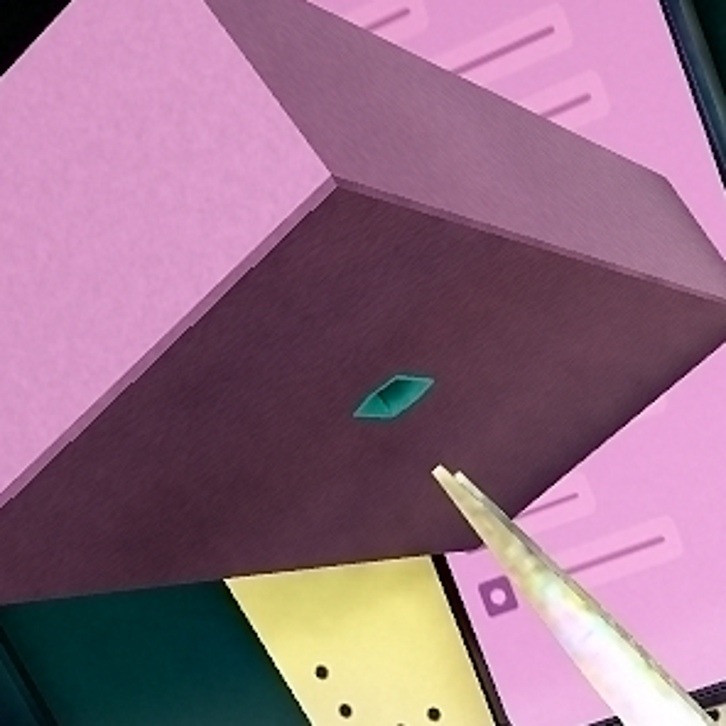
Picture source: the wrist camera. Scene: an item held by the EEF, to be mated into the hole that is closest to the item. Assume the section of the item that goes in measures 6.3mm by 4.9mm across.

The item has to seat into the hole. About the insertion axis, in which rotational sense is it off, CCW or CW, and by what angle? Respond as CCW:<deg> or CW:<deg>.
CW:12
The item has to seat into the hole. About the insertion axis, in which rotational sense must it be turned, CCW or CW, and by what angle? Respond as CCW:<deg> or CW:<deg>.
CCW:12
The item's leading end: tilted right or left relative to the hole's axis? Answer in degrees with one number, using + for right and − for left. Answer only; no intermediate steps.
-5
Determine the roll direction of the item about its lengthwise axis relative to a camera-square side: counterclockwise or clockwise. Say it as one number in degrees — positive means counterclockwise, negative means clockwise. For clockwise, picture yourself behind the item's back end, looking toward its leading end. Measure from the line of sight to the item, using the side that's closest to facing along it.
12
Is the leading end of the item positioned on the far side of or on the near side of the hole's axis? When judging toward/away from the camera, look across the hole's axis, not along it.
near side
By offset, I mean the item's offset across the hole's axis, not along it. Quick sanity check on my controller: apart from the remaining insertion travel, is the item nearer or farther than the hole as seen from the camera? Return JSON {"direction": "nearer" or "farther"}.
{"direction": "nearer"}
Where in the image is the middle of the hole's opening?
[394, 397]
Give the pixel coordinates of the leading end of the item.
[446, 471]
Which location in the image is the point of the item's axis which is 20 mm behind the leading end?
[563, 604]
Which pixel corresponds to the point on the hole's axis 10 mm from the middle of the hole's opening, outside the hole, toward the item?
[445, 466]
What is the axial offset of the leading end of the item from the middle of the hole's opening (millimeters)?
12
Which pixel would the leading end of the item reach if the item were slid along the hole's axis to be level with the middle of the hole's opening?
[379, 381]
